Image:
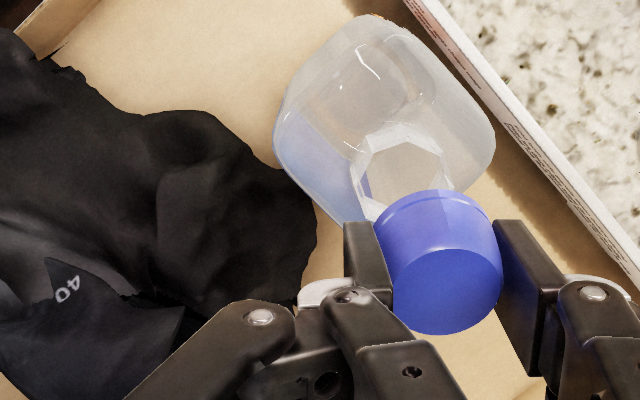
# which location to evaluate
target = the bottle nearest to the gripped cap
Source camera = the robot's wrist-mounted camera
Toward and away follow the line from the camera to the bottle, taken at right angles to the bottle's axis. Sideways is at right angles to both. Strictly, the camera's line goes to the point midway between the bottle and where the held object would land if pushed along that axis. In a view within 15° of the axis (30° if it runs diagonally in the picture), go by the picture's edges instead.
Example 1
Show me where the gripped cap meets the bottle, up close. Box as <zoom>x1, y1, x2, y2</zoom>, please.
<zoom>210, 10, 570, 370</zoom>
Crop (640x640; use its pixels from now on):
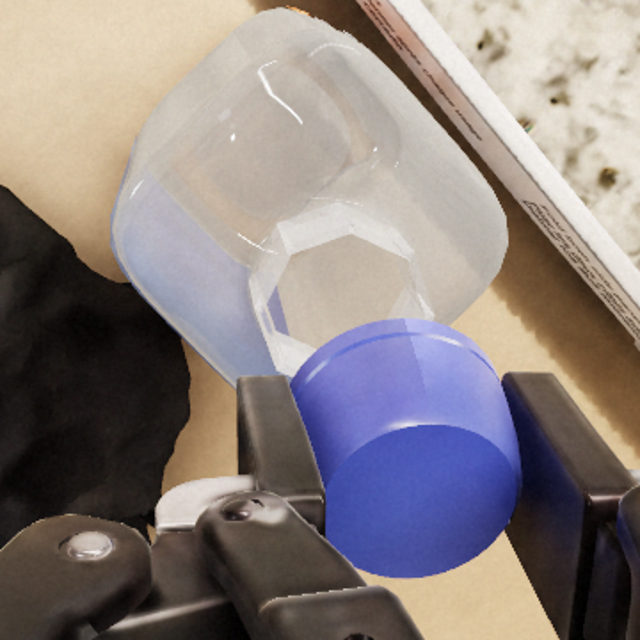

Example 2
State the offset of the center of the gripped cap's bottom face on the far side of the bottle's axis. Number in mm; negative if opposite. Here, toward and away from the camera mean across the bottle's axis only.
14.6

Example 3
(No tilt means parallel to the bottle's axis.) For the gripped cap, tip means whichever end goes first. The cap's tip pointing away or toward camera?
toward

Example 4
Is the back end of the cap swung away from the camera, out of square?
Yes
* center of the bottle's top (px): x=344, y=311
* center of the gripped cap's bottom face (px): x=389, y=410
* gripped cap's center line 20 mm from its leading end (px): x=417, y=497
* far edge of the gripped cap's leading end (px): x=427, y=489
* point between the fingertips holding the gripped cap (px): x=391, y=440
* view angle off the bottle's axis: 16.9°
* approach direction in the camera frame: [-0.01, -0.28, 0.96]
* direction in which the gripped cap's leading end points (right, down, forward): [-0.04, -0.51, 0.86]
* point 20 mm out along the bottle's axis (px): x=363, y=352
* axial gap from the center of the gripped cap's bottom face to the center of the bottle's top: 5.4 mm
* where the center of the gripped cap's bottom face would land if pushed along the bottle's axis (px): x=383, y=397
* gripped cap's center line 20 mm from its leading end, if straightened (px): x=414, y=464
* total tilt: 14.0°
